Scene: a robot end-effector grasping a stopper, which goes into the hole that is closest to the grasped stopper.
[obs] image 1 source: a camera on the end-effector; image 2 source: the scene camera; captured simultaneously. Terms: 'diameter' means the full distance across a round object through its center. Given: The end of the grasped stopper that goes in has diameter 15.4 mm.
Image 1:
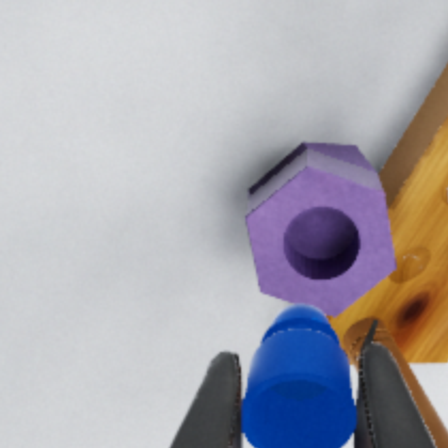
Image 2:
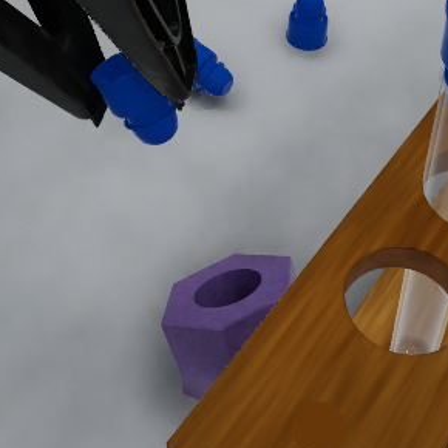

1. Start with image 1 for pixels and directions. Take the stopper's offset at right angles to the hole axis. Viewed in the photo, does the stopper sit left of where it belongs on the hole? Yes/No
Yes
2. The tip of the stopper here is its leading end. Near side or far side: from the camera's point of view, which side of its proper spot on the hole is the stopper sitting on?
Near side
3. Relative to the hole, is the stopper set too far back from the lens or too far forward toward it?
Too far forward toward the lens, 3.0 mm.
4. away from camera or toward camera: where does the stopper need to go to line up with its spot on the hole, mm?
away from camera, 3.0 mm
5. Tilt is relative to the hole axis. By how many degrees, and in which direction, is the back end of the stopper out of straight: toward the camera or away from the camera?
12°, away from the camera
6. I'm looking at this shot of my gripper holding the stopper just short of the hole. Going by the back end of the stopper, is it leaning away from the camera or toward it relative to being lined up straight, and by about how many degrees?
Away from the camera, 12°
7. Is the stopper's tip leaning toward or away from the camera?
It's leaning toward the camera.
